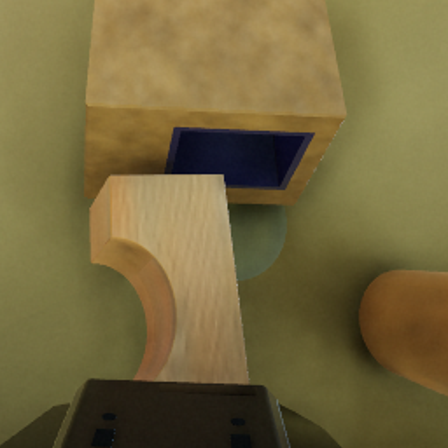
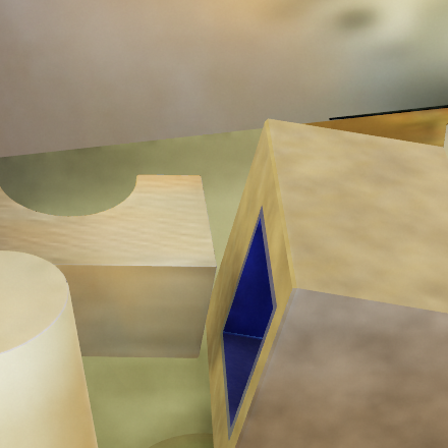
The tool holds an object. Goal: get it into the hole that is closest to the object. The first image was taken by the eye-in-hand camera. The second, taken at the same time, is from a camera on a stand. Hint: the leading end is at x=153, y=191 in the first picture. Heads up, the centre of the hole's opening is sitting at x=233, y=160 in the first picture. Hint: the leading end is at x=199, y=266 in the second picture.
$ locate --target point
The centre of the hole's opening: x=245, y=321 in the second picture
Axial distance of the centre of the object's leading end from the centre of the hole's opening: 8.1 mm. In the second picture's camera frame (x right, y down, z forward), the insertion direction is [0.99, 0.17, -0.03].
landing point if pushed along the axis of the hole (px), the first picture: x=154, y=162
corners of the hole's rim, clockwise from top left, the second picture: x=260, y=217, x=273, y=308, x=230, y=428, x=222, y=332
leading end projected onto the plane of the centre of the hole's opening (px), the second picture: x=236, y=273
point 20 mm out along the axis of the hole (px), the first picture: x=238, y=236
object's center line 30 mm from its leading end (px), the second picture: x=64, y=265
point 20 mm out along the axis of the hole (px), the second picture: x=149, y=305
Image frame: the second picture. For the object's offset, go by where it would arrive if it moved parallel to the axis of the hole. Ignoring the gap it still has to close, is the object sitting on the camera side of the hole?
No
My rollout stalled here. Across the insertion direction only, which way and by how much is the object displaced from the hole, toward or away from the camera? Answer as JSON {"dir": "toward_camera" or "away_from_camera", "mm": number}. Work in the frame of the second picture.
{"dir": "away_from_camera", "mm": 18.8}
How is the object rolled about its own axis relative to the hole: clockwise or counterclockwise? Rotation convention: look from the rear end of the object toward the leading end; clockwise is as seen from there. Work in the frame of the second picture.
clockwise
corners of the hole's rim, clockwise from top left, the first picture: x=180, y=130, x=305, y=136, x=279, y=187, x=169, y=182
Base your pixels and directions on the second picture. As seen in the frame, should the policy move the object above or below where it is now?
Below
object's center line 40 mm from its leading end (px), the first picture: x=166, y=369
